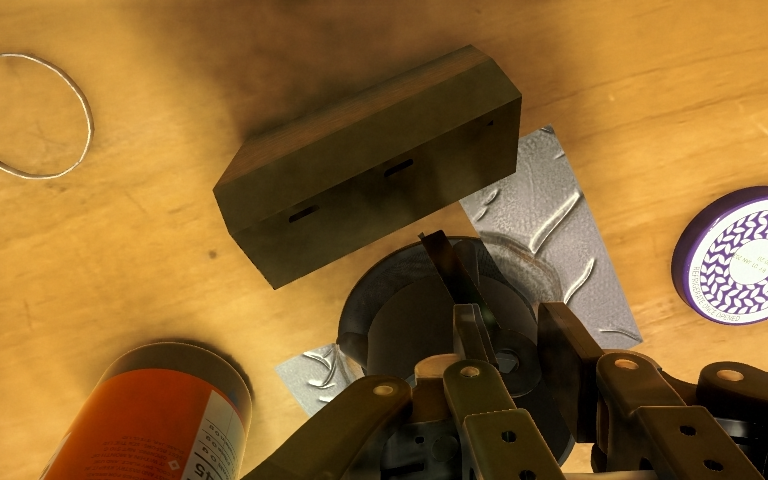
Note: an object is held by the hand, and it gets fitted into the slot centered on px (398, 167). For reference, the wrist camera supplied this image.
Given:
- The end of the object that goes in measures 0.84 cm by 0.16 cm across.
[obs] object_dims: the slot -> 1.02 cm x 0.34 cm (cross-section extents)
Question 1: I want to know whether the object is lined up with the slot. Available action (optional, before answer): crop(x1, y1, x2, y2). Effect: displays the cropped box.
crop(300, 110, 520, 330)
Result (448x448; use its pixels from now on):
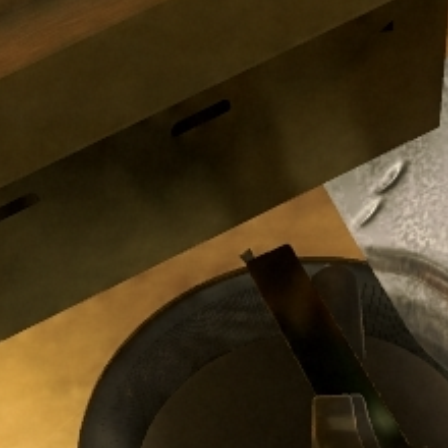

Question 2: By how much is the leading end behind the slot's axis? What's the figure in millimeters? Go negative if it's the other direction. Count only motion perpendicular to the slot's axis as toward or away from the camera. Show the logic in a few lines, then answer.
Leading end at (266, 252), slot at (200, 117)
Gap along the axis ≈ 16.3 mm
Pushed straight in, it lands at (221, 177)
Its miss has a component of 62.1 px away from the viewer
Scale that way ≈ 3.38 px/mm
Offset = 62.1 / 3.38 = 18.4 mm
So: +18.4

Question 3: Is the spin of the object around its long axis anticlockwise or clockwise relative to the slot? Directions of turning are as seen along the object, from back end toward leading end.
clockwise

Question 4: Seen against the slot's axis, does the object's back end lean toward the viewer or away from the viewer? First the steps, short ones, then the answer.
If it were straight, the object would be seen about 63° from end-on
It's seen about 66° from end-on
Its back end leans 66 - 63 = 3° away from the viewer, so its leading end points toward the viewer
So: away
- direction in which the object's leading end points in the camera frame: [-0.43, -0.79, 0.44]
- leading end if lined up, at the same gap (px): (248, 196)
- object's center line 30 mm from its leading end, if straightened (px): (359, 407)
